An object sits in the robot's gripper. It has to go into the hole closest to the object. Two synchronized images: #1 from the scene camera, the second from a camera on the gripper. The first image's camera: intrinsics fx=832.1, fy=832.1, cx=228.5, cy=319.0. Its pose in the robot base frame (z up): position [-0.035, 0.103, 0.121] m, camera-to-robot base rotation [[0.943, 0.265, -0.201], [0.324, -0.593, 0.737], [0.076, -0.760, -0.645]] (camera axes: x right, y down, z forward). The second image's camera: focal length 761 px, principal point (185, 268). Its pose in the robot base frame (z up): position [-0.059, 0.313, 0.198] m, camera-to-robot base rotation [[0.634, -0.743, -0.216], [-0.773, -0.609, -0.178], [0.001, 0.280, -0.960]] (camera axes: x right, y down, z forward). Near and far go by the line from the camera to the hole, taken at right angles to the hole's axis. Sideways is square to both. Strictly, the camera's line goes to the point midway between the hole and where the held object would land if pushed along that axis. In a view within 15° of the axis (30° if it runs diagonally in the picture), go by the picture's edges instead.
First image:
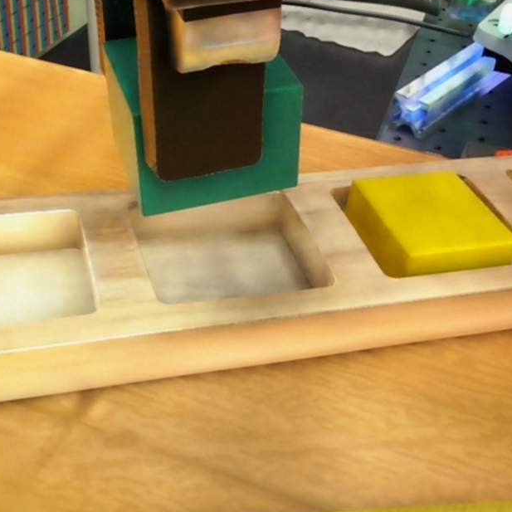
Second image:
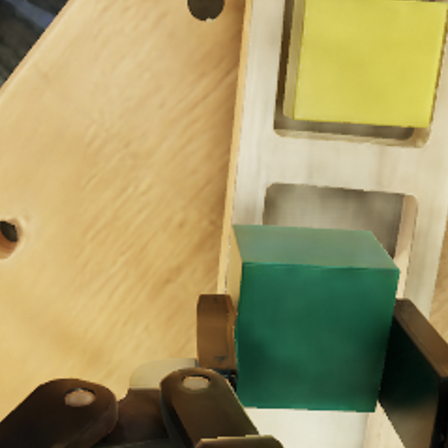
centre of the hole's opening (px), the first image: (227, 243)
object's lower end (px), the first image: (202, 162)
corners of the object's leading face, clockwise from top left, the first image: (112, 138), (252, 114), (299, 188), (143, 219)
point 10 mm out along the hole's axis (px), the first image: (231, 205)
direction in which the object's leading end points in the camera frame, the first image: [0.02, 0.72, 0.70]
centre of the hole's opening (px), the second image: (332, 265)
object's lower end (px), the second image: (293, 294)
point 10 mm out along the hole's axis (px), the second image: (340, 276)
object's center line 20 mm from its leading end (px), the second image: (308, 333)
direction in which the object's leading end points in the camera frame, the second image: [-0.03, -0.38, 0.92]
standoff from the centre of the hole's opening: 14.3 mm
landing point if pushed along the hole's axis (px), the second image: (285, 276)
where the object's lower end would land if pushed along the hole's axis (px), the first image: (198, 216)

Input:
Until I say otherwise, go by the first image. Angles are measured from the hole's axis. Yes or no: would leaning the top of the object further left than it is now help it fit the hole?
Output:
no

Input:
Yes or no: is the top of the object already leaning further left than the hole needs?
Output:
yes

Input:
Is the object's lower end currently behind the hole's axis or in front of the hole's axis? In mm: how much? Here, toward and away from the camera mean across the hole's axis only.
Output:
behind, 9.7 mm

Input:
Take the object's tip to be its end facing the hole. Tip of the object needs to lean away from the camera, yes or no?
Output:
No

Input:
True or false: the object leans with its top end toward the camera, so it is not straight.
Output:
True

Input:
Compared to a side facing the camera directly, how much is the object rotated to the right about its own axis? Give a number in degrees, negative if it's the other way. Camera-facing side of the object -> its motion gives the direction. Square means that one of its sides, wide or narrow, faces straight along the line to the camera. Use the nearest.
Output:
14

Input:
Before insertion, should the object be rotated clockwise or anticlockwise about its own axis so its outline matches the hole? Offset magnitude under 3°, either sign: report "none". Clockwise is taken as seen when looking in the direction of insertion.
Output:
none

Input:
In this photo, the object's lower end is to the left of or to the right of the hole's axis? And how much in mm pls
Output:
left, 7.1 mm

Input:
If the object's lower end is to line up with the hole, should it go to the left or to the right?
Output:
right
